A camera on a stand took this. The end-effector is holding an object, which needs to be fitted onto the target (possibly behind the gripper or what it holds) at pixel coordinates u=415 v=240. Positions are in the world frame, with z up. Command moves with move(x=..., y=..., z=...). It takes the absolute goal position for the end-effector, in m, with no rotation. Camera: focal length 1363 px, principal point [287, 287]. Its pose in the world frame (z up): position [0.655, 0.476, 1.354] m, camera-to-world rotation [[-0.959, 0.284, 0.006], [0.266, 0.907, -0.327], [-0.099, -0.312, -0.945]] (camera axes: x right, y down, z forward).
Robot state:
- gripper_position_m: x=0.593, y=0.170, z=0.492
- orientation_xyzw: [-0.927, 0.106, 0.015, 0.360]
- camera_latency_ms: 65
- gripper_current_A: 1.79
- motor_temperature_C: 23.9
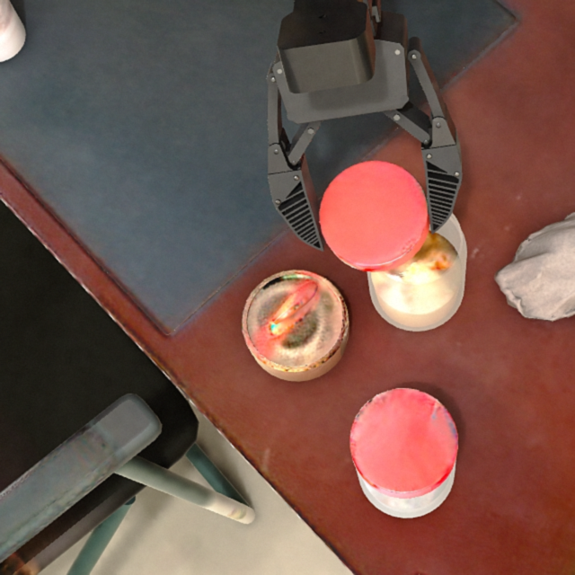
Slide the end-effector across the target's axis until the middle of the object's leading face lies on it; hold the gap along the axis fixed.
move(x=0.570, y=0.181, z=0.492)
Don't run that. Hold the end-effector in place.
move(x=0.593, y=0.170, z=0.492)
